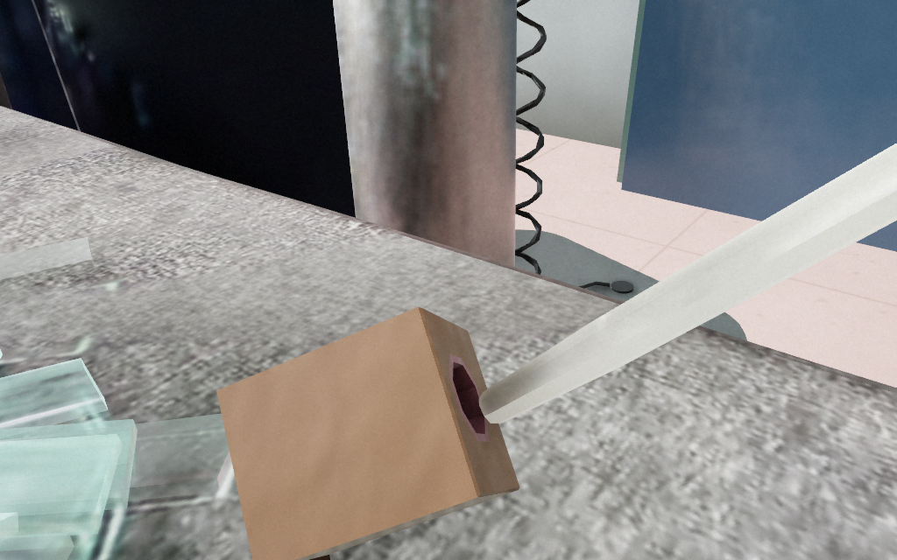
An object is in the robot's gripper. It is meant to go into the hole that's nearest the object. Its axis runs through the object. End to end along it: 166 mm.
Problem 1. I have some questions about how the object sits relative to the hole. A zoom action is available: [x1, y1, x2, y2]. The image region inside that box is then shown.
[400, 280, 640, 520]
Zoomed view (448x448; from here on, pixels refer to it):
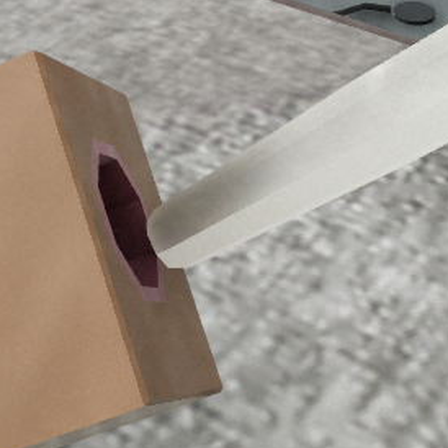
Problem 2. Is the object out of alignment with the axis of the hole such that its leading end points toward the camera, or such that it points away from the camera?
Away
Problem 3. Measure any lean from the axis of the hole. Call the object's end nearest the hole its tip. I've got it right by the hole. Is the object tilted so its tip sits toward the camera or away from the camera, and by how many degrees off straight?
Tip away from the camera, 6°
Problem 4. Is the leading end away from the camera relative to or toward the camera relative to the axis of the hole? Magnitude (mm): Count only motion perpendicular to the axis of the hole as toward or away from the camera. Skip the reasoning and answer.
Away, 3.2 mm
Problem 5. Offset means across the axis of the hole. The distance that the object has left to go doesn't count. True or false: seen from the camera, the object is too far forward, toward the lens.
False
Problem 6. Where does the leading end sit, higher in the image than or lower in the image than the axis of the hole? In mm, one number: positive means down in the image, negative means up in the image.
3.6
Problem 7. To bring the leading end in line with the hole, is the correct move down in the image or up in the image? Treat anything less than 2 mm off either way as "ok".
Up
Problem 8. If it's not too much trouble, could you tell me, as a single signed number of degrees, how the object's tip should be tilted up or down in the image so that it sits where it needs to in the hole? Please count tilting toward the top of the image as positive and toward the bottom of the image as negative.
+8°
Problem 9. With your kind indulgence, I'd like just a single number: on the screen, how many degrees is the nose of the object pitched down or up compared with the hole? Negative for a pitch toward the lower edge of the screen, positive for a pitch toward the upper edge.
-8°
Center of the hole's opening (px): (128, 220)
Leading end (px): (161, 244)
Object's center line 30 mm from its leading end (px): (402, 109)
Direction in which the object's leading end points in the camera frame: [-0.80, 0.51, 0.30]
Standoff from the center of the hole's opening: 1.7 mm
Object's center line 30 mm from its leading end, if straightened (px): (424, 147)
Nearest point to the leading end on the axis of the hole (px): (142, 215)
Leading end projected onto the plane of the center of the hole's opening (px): (147, 249)
